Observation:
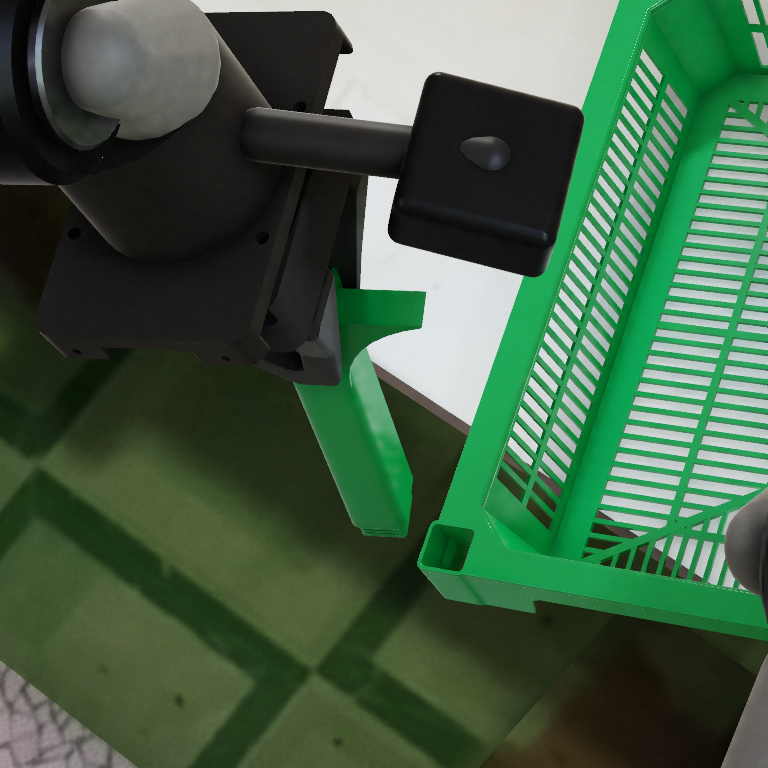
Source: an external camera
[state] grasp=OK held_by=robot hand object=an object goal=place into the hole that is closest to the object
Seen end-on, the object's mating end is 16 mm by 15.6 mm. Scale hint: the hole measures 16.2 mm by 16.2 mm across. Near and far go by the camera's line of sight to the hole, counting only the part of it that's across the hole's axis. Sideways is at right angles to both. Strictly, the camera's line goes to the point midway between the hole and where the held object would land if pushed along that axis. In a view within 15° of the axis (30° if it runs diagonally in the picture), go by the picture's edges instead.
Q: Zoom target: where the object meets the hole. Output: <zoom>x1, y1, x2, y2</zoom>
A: <zoom>280, 420, 520, 660</zoom>
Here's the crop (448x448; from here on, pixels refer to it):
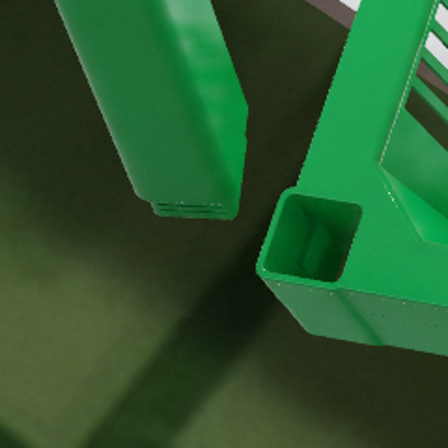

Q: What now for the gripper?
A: Tilt the object's top 8° left and 10° farther from the camera, pivoting on its leading end. Roll it 12° clockwise, as seen from its top. Shift the object 9 mm right and 7 mm closer to the camera. Then guide it straight in.
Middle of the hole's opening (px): [313, 238]
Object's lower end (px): [200, 178]
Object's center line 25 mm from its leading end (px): [178, 122]
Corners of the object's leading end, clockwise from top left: [163, 137], [247, 141], [237, 220], [152, 216]
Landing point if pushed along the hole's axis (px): [255, 246]
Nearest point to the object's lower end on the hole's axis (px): [258, 170]
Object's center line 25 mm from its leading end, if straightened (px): [149, 118]
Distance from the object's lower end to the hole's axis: 11 mm
